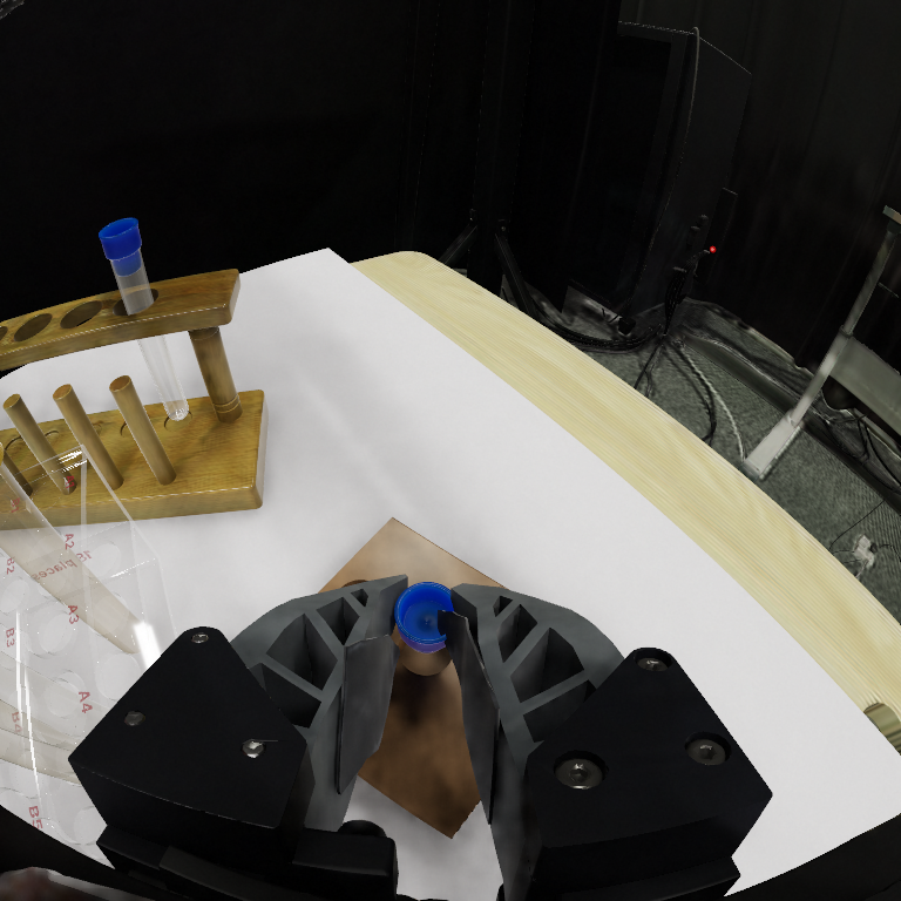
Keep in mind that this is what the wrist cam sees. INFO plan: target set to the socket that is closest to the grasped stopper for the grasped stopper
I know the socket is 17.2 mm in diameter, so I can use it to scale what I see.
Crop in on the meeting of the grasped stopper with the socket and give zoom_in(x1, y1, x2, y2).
zoom_in(340, 590, 480, 730)
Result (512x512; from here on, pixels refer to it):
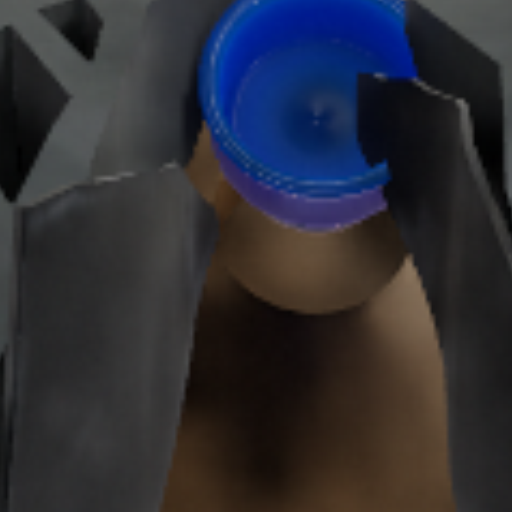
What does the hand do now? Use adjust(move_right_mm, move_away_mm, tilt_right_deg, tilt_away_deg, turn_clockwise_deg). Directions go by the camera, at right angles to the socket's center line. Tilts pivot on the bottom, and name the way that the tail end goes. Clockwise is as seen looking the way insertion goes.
adjust(0.0, 1.0, 0, 4, 0)
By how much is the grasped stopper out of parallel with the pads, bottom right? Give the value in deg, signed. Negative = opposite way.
-1.5
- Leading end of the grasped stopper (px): [316, 165]
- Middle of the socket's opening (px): [313, 217]
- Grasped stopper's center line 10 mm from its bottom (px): [319, 125]
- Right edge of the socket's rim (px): [415, 222]
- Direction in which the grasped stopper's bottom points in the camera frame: [-0.07, 0.64, 0.76]
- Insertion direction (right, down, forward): [-0.06, 0.69, 0.72]
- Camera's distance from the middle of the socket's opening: 14.8 cm
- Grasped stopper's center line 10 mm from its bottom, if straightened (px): [319, 117]
